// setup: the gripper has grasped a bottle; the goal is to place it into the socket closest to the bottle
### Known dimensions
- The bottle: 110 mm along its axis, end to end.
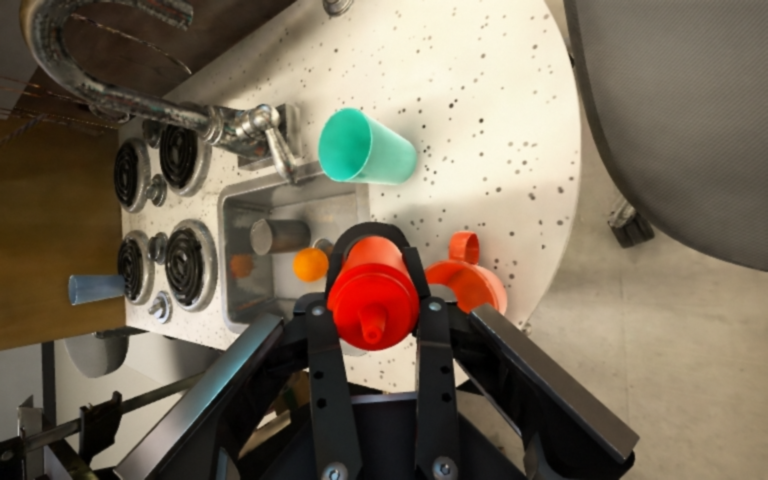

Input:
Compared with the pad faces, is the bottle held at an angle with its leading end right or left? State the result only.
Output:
left
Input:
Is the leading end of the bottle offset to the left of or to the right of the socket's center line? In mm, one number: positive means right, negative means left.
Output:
0.9
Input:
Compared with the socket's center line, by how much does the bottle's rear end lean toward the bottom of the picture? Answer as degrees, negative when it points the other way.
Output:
7.2
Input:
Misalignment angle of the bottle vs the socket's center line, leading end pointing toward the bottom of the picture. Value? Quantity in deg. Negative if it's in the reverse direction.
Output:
-7.2
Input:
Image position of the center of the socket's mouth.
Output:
[372, 263]
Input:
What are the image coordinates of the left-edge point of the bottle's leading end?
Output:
[347, 262]
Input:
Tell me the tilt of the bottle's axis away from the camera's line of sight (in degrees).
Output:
13.3
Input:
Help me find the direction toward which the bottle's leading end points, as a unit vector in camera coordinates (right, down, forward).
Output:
[-0.09, -0.15, 0.98]
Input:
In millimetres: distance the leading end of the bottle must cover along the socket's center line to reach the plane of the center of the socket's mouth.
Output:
Can't tell exactly from nearly end-on: probably 4 to 28 mm. A side view would settle it.
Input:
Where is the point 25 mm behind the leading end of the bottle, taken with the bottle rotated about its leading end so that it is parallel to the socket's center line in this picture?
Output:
[377, 266]
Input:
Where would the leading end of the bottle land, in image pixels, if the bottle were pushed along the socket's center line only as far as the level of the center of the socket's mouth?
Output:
[373, 260]
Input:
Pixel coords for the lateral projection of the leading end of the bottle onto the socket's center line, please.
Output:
[373, 266]
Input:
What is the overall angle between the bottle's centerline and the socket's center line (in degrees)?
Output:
7.2
